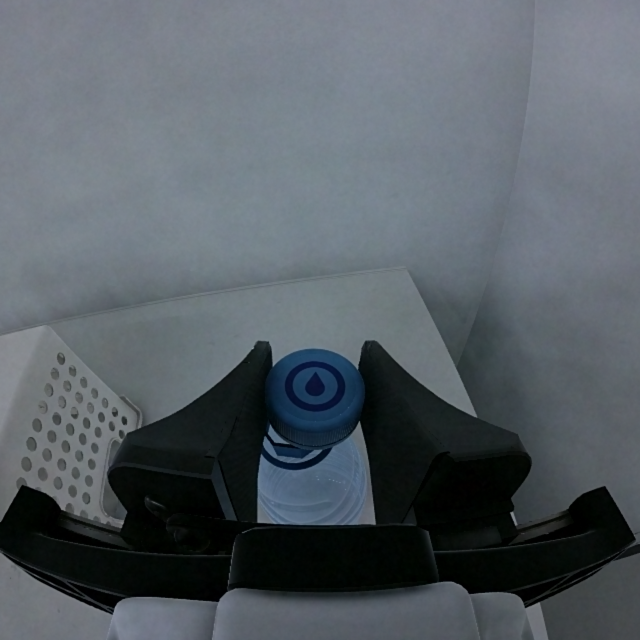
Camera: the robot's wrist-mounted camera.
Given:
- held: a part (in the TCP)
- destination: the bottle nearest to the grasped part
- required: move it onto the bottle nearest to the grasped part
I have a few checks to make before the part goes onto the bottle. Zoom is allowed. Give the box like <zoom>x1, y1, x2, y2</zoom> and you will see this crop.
<zoom>200, 300, 390, 490</zoom>
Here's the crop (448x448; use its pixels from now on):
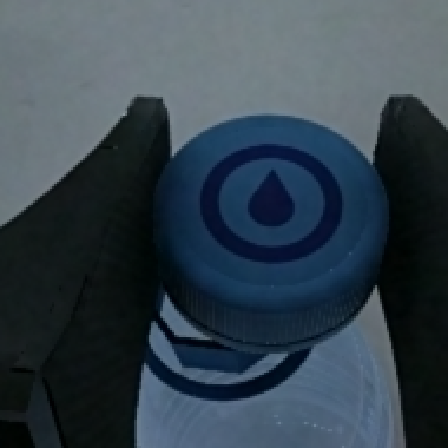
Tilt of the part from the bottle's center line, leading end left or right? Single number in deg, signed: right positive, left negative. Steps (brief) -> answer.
Leading end at [268, 252]
10 mm back along its center line: [270, 214]
If it were straight, that would be at [262, 214]
The difference has a component of 8.2 px right
At about 7.67 px/mm, that's 8.2 / 7.67 = 1.1 mm
Its back end leans asin(1.1 / 10) = 6° that way, so its leading end points left
Answer: -6
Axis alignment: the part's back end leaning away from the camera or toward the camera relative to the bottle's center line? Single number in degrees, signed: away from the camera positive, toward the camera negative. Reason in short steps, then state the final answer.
Leading end at [268, 252]
10 mm back along its center line: [270, 214]
If it were straight, that would be at [262, 214]
The difference has a component of 1.8 px toward the camera
At about 6.41 px/mm, that's 1.8 / 6.41 = 0.3 mm
Its back end leans asin(0.3 / 10) = 2° that way, so its leading end points away from the camera
Answer: -2
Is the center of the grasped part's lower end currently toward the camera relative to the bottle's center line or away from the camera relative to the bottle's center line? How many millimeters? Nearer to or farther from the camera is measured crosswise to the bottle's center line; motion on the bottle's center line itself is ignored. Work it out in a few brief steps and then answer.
Leading end at [268, 252], bottle at [215, 279]
Gap along the axis ≈ 13.5 mm
Pushed straight on, it lands at [275, 295]
Its miss has a component of 28.7 px toward the camera
Scale that way ≈ 5.58 px/mm
Offset = 28.7 / 5.58 = 5.1 mm
Answer: Toward, 5.1 mm
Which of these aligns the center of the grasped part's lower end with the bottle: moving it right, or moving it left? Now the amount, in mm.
Left, 8.6 mm
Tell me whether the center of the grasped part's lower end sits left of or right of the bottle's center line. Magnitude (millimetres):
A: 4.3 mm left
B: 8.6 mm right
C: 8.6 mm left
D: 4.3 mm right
B
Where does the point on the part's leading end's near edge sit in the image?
[294, 352]
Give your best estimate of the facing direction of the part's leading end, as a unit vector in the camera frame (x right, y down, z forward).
[-0.04, 0.70, 0.71]
